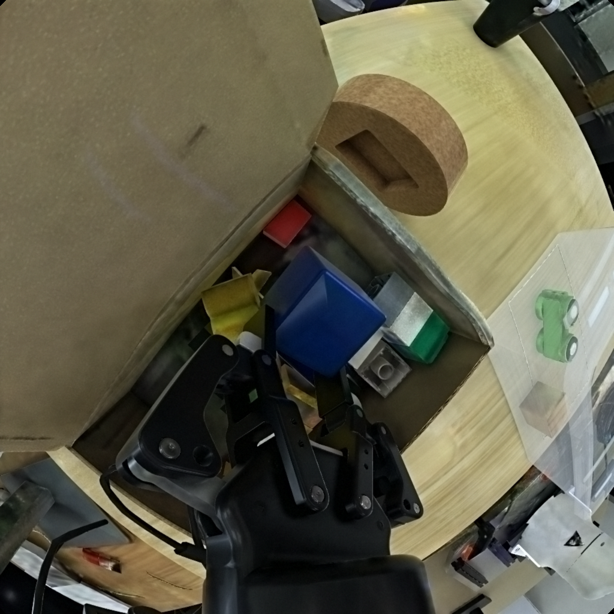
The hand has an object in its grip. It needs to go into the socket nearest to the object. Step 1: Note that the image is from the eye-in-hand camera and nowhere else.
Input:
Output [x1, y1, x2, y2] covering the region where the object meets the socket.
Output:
[230, 90, 610, 470]
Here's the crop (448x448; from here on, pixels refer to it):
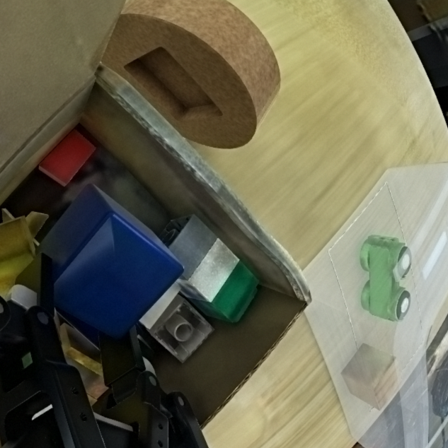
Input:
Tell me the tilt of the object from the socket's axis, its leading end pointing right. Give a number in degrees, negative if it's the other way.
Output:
4
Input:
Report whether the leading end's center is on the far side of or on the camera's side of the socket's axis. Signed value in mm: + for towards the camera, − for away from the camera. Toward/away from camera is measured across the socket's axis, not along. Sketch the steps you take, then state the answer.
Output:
Leading end at [136, 222], socket at [171, 88]
Gap along the axis ≈ 75.8 mm
Pushed straight in, it lands at [217, 109]
Its miss has a component of 10.5 px towards the camera
Scale that way ≈ 0.89 px/mm
Offset = 10.5 / 0.89 = 11.8 mm
Final answer: 11.8
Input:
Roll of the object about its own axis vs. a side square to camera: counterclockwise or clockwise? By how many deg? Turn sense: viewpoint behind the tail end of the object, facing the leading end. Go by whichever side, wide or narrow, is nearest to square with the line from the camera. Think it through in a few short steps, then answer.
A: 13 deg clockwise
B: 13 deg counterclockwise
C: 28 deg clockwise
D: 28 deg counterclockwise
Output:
Across its leading end, its midline runs from [99, 192] to [169, 248]
Square to the camera, that would run from [98, 189] to [174, 255]
So it's rolled about 28° clockwise
Final answer: C
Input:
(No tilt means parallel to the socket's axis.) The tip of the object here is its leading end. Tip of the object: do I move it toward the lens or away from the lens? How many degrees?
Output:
Away from the lens, 13°
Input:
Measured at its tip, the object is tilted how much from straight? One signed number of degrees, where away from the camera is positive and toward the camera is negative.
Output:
-13°
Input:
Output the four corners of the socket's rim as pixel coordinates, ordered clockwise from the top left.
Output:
[122, 66], [161, 45], [224, 115], [177, 121]
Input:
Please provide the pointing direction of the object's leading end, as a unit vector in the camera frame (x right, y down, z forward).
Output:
[0.63, -0.74, -0.23]
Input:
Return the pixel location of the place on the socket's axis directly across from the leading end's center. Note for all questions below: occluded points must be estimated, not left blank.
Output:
[90, 192]
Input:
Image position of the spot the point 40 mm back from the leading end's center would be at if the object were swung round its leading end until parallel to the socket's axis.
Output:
[87, 289]
